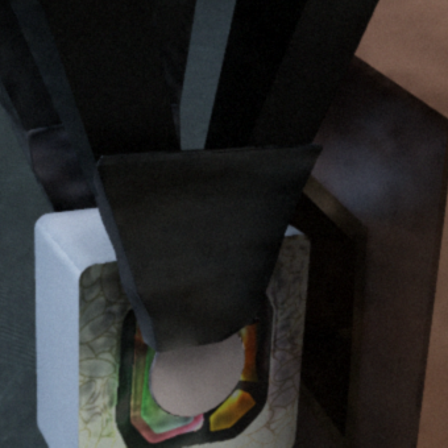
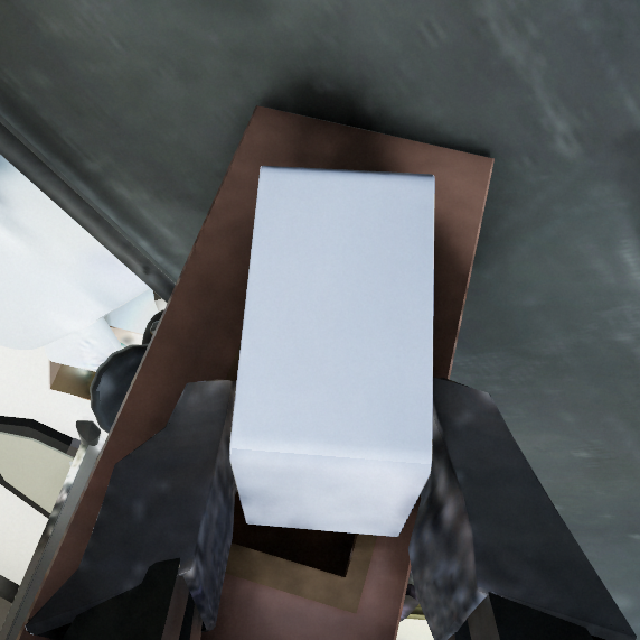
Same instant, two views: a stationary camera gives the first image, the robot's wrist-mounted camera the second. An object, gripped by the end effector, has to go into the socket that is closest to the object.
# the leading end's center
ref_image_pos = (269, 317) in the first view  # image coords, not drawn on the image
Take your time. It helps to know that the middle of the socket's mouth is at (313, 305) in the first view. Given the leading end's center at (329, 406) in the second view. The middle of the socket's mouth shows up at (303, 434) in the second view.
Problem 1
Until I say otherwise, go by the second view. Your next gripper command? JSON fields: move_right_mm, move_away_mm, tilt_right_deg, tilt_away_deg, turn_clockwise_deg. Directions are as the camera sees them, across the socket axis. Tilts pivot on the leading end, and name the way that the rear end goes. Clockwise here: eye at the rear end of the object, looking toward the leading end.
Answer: {"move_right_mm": -3.3, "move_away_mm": -2.0, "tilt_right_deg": 2, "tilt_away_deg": 10, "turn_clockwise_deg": 11}

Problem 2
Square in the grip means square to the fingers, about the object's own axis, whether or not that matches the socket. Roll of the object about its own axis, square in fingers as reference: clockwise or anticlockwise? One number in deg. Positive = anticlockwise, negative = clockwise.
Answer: -3
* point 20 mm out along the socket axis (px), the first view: (204, 342)
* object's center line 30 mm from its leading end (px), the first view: (100, 350)
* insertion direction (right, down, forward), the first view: [0.89, -0.24, 0.39]
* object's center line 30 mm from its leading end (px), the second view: (336, 326)
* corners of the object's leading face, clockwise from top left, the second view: (270, 291), (402, 300), (396, 538), (247, 525)
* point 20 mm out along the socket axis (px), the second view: (313, 369)
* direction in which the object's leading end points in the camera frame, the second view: [0.05, 0.43, 0.90]
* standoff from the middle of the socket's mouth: 6.8 mm
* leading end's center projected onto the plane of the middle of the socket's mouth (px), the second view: (325, 427)
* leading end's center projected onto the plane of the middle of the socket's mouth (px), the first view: (304, 305)

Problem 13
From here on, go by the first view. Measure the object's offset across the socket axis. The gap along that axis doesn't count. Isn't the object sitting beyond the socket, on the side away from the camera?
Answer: Yes

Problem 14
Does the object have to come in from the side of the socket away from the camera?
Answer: Yes

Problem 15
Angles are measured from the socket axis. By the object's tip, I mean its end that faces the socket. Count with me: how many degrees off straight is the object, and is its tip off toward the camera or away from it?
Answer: 8 degrees, away from the camera.
